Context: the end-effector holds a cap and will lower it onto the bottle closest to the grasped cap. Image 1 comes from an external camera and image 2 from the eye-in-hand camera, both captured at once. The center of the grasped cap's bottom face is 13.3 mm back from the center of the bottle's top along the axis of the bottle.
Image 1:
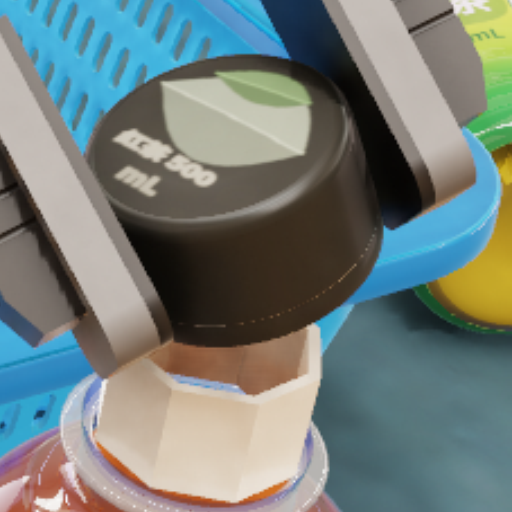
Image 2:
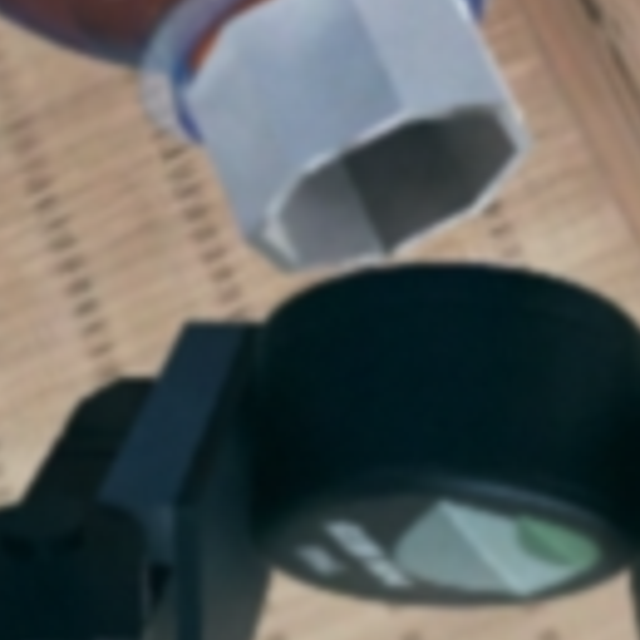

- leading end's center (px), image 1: [246, 251]
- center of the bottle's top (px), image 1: [220, 335]
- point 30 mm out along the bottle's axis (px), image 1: [271, 113]
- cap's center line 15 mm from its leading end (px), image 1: [217, 149]
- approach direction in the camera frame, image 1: [-0.14, 0.84, 0.52]
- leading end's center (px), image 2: [452, 346]
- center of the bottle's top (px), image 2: [394, 192]
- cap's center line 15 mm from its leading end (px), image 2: [448, 529]
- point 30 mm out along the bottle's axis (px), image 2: [547, 527]
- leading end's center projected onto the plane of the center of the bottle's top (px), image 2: [388, 205]
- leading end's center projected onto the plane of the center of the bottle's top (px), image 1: [224, 347]

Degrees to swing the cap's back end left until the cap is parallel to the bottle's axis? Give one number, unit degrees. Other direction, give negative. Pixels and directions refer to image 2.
-23.4

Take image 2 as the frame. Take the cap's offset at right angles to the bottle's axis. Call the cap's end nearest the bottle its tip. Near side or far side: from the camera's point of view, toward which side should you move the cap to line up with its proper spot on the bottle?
Near side

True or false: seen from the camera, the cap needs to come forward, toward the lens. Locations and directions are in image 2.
True

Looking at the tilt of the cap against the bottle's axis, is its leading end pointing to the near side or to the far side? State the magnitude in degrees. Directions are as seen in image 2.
far side, 7.1°

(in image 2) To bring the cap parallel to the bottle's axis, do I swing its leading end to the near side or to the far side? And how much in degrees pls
near side, 7.1°
